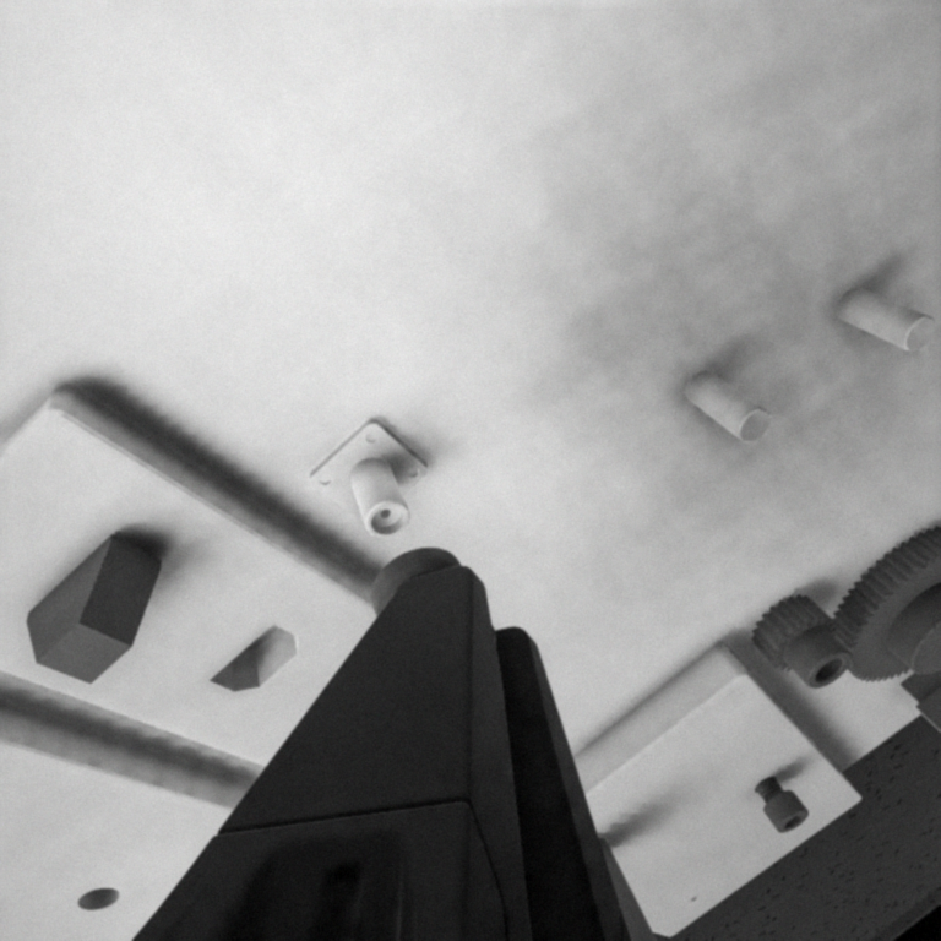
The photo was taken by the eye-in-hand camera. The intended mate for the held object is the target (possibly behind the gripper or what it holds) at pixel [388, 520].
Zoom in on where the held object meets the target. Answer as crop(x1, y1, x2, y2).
crop(290, 390, 520, 620)
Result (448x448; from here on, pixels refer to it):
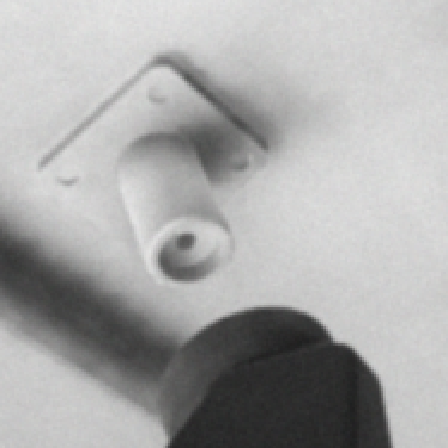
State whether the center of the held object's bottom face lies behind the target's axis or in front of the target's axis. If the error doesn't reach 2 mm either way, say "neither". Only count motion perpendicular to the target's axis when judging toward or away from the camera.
in front
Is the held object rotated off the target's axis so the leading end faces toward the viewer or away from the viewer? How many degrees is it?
0°
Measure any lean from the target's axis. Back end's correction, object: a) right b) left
b
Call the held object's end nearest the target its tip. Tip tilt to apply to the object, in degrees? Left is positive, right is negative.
-3°
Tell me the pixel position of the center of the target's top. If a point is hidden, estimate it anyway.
(191, 254)
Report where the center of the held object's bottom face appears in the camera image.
(246, 378)
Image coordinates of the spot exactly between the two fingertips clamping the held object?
(331, 419)
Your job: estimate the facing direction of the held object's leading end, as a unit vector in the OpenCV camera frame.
[-0.38, -0.50, 0.78]
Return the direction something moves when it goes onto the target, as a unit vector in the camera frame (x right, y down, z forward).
[-0.33, -0.53, 0.78]
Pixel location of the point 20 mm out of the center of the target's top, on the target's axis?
(249, 400)
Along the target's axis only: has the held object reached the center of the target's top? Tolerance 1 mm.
no
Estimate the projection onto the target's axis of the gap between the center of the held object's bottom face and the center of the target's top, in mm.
21
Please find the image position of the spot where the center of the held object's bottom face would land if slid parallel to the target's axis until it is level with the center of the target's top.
(184, 225)
